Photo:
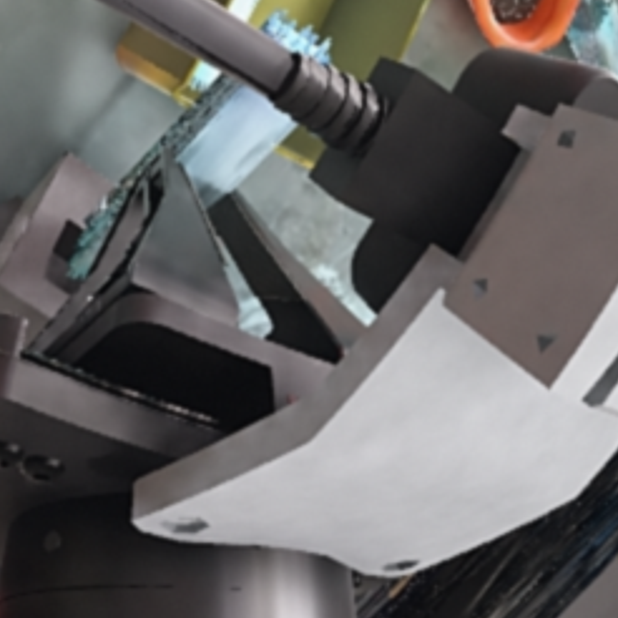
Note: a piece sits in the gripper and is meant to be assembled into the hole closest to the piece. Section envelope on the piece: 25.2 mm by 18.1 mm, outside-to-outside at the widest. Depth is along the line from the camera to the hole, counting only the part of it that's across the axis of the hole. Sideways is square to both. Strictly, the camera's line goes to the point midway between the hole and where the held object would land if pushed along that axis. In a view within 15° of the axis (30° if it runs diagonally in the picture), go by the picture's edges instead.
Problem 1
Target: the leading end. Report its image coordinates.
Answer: (96, 261)

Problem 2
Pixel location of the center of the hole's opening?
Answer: (81, 264)

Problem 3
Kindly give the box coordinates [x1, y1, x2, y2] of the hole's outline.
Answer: [39, 218, 120, 313]

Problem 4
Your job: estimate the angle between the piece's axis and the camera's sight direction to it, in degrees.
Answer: 46

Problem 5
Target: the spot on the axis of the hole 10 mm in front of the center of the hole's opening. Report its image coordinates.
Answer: (98, 247)

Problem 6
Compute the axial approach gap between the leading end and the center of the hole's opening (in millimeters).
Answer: 3.0

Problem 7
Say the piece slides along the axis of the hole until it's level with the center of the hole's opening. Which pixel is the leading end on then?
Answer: (91, 266)

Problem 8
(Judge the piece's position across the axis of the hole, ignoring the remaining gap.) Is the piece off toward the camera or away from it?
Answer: away

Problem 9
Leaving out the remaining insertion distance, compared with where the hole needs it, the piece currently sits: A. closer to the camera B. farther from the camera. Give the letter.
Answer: B

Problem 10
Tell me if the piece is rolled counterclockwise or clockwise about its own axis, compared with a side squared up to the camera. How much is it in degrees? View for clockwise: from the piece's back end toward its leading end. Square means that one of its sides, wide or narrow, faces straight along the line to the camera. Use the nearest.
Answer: 18° counterclockwise

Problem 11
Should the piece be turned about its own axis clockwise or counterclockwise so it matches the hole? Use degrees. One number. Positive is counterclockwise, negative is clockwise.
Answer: -2

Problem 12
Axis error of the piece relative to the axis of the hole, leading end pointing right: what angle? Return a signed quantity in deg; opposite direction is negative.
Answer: 1

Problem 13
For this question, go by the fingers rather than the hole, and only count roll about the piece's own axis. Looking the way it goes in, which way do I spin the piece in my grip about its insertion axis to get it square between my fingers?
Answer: Counterclockwise

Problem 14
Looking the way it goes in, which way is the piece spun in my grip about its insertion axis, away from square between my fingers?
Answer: Clockwise

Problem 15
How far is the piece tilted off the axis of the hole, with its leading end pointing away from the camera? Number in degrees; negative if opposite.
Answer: 1

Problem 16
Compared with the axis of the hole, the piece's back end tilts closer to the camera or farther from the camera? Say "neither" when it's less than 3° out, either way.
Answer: neither
